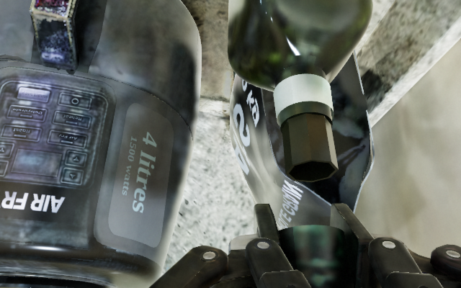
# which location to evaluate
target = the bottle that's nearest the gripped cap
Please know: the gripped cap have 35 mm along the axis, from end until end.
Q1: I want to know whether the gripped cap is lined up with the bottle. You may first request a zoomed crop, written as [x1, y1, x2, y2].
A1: [190, 48, 430, 288]
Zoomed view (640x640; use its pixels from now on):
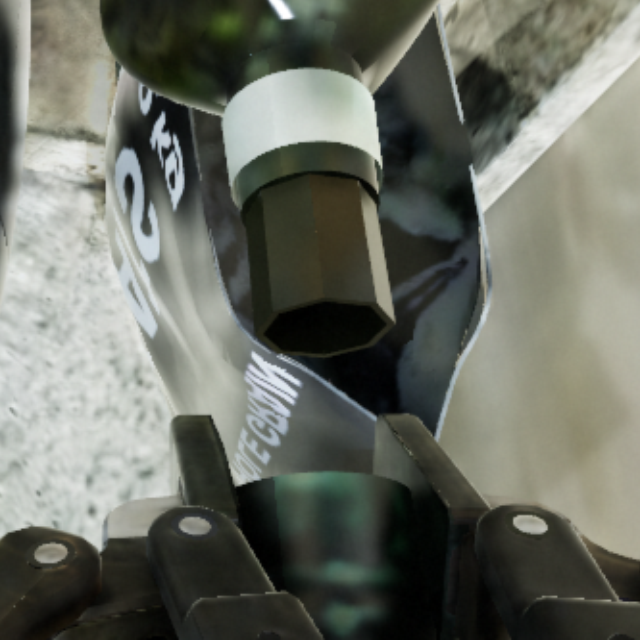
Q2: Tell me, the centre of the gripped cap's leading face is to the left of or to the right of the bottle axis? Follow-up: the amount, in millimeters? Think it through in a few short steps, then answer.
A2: Leading end at x=311, y=502, bottle at x=324, y=329
Gap along the axis ≈ 34.5 mm
Pushed straight on, it lands at x=291, y=309
Its miss has a component of 30.2 px to the left
Scale that way ≈ 5.62 px/mm
Offset = 30.2 / 5.62 = 5.4 mm
Answer: 5.4 mm left
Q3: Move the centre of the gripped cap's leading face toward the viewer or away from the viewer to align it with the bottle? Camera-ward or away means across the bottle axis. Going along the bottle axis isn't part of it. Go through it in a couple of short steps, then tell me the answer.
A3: Leading end at x=311, y=502, bottle at x=324, y=329
Gap along the axis ≈ 34.5 mm
Pushed straight on, it lands at x=291, y=309
Its miss has a component of 23.2 px toward the viewer
Scale that way ≈ 2.45 px/mm
Offset = 23.2 / 2.45 = 9.5 mm
Answer: away
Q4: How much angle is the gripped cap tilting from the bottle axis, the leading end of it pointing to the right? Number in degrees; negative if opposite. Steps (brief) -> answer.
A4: Leading end at x=311, y=502
10 mm back along its center line: x=319, y=566
If it were straight, that would be at x=318, y=566
The difference has a component of 0.6 px to the right
At about 6.64 px/mm, that's 0.6 / 6.64 = 0.1 mm
Its back end leans asin(0.1 / 10) = 1° that way, so its leading end points to the left
Answer: -1
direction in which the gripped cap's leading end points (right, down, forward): [0.00, -0.86, 0.52]
